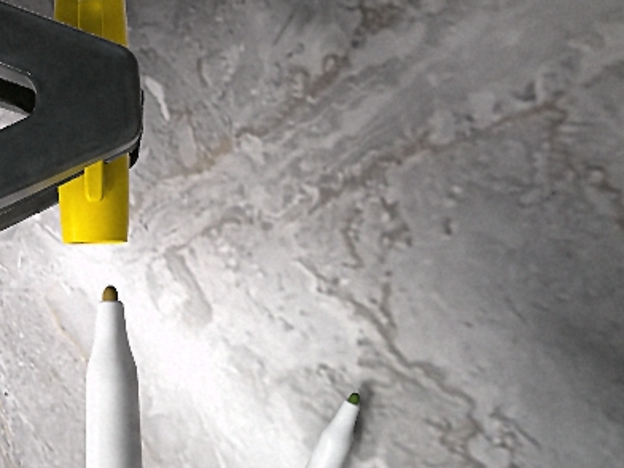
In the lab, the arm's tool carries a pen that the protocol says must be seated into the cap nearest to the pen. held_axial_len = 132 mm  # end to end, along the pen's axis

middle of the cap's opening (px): [95, 243]
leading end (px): [110, 284]
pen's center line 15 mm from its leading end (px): [112, 381]
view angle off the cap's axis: 88°
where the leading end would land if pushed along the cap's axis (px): [108, 240]
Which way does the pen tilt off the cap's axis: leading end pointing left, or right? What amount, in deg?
0°
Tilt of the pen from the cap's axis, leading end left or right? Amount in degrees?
0°
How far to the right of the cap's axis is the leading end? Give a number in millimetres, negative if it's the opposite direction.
2.2
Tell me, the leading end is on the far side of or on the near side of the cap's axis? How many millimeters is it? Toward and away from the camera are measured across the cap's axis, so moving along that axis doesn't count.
Can't tell exactly from this view: somewhere between 15.0 mm to the near side and 10.0 mm to the far side. I'd look again from closer, or from another side.
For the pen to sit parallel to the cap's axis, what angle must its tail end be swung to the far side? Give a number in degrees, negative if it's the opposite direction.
9
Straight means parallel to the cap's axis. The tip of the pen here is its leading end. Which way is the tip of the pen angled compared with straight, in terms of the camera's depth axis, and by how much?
Away from the camera, 9°
